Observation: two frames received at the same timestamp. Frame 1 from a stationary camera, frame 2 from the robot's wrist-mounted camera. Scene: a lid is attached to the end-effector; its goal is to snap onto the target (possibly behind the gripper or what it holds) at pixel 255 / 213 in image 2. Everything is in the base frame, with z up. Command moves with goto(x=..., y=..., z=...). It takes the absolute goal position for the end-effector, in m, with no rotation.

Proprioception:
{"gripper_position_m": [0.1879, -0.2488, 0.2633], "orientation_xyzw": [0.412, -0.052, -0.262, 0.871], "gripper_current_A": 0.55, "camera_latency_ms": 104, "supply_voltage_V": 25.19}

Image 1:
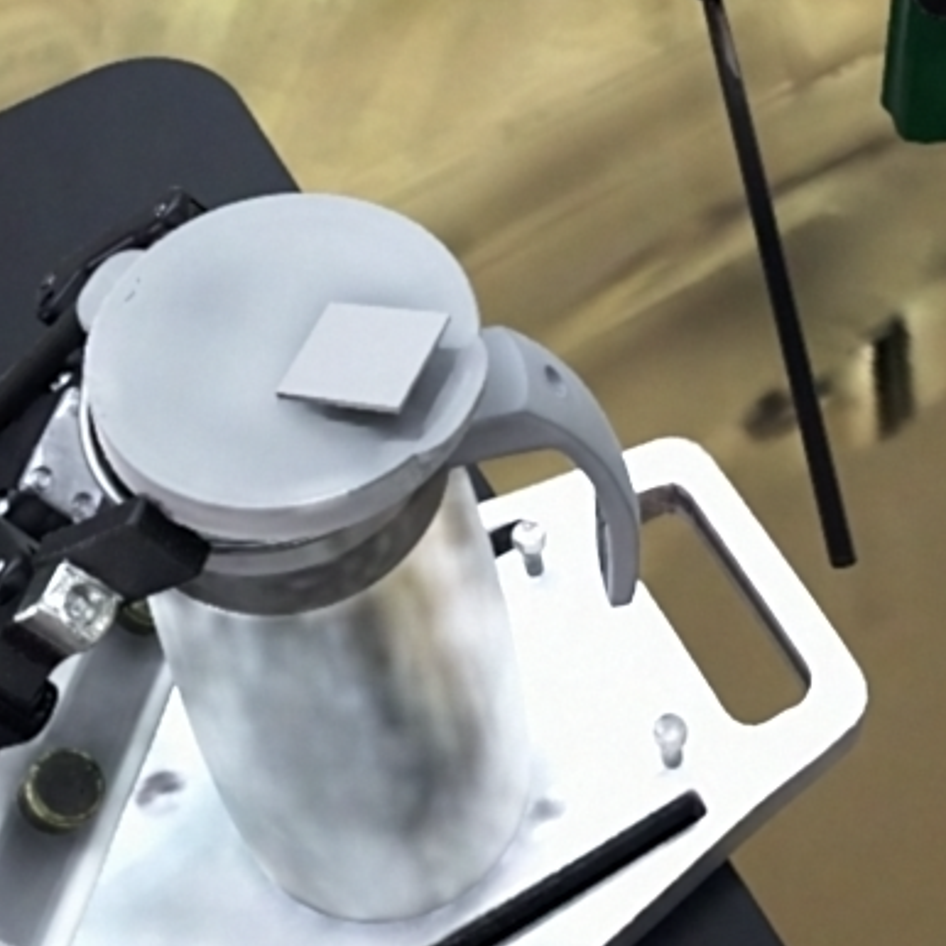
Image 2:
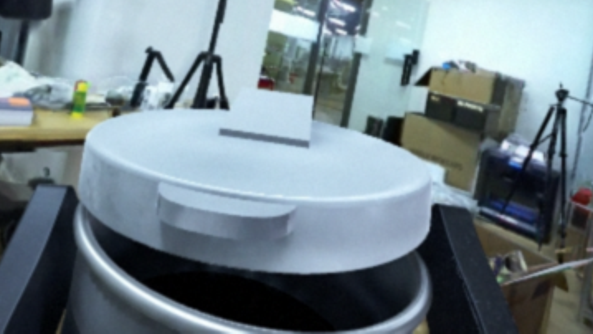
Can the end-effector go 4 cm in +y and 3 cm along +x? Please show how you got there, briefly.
Now at [0.1879, -0.2488, 0.2633]
Move by [0.0300, 0.0400, 0.0000]
x: 0.1879 + 0.0300 = 0.2179
y: -0.2488 + 0.0400 = -0.2088
z: 0.2633 + 0.0000 = 0.2633
So: goto(x=0.2179, y=-0.2088, z=0.2633)

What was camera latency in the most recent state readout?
104 ms

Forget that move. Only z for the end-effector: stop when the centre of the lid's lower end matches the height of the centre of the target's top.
goto(x=0.1879, y=-0.2488, z=0.2588)
